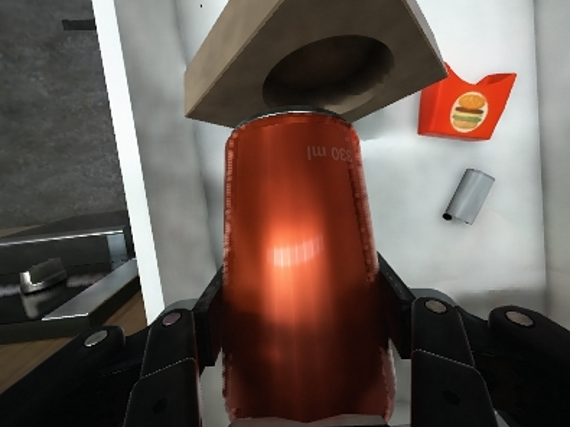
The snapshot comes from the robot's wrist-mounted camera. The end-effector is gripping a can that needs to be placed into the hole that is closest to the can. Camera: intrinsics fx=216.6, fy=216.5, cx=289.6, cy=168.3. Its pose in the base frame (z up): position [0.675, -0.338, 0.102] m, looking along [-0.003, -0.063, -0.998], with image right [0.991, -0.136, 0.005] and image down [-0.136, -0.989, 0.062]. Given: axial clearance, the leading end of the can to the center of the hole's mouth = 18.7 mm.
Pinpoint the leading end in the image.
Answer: [290, 131]
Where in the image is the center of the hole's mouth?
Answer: [325, 89]
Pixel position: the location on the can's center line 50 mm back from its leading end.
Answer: [298, 230]
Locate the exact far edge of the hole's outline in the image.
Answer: [326, 118]
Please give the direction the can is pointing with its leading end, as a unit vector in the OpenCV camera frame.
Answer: [-0.07, -0.97, 0.25]
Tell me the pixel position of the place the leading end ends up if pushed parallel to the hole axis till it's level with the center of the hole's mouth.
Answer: [286, 99]
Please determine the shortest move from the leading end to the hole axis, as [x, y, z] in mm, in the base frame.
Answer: [21.2, 1.4, 4.4]
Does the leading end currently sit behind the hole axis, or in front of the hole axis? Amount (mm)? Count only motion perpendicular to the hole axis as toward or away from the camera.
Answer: behind, 1.8 mm
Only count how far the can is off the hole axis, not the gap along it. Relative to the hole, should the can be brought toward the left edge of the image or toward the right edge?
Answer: It should be brought toward the right edge.
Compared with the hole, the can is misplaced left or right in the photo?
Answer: Left
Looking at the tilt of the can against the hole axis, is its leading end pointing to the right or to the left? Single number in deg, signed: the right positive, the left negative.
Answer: 4
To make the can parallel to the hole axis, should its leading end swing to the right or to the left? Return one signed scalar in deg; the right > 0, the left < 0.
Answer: -4
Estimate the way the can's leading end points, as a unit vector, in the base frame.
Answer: [0.06, 0.95, -0.31]
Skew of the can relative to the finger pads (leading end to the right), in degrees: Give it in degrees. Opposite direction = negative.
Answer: -1
